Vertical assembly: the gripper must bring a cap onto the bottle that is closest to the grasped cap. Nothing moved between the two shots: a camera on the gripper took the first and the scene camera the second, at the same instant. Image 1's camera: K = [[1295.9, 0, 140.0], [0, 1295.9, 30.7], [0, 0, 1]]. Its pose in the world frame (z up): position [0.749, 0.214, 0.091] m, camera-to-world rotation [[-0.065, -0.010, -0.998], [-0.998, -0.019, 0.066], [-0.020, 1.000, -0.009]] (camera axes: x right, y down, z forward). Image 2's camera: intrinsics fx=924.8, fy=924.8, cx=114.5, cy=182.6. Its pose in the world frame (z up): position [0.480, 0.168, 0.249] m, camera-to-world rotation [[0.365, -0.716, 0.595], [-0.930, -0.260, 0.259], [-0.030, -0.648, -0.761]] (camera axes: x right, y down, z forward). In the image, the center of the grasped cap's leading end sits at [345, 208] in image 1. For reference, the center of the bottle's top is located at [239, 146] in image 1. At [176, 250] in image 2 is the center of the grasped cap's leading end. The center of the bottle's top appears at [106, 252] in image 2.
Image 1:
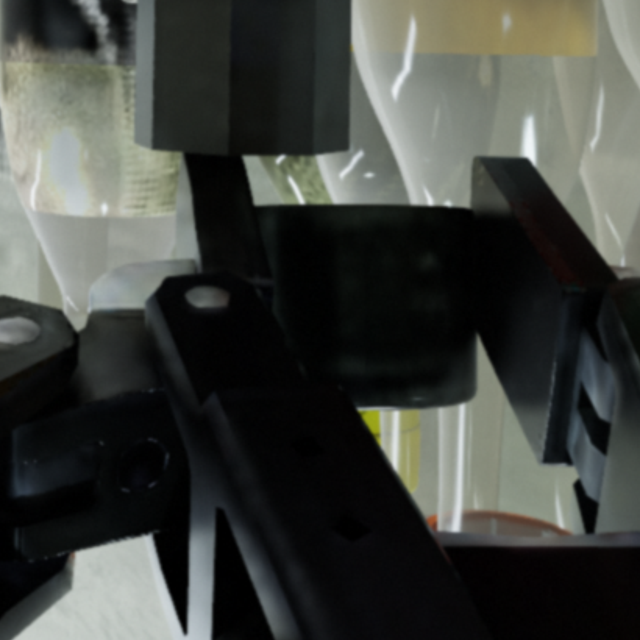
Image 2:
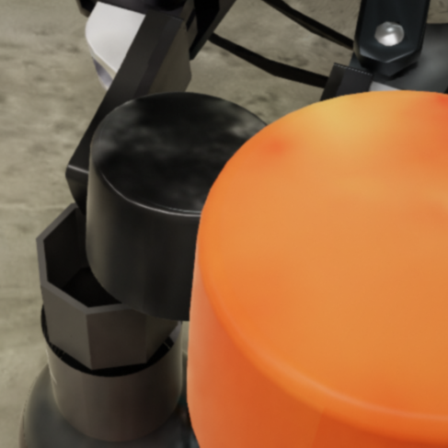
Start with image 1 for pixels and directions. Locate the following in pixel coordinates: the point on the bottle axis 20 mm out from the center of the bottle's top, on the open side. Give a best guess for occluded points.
[236, 297]
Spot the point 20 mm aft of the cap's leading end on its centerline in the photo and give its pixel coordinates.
[349, 362]
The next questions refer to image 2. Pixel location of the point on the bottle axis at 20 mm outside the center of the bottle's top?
[102, 184]
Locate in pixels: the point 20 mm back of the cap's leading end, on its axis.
[188, 167]
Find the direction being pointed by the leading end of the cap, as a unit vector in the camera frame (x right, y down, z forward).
[-0.05, 0.74, 0.67]
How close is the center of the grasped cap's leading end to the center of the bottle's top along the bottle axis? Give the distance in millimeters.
7.8 mm
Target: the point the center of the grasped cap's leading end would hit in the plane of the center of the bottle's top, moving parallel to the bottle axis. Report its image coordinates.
[175, 275]
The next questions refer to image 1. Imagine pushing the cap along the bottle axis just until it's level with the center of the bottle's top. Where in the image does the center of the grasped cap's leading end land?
[346, 149]
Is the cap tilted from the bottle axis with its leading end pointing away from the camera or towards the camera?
away
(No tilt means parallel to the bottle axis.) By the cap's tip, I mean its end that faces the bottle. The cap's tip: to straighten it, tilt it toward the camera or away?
Toward, by 8.8°.
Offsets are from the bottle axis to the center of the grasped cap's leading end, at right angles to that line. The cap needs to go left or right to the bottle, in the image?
Left
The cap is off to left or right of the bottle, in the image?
Right
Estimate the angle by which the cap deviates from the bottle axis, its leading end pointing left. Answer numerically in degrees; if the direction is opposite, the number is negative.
2.0
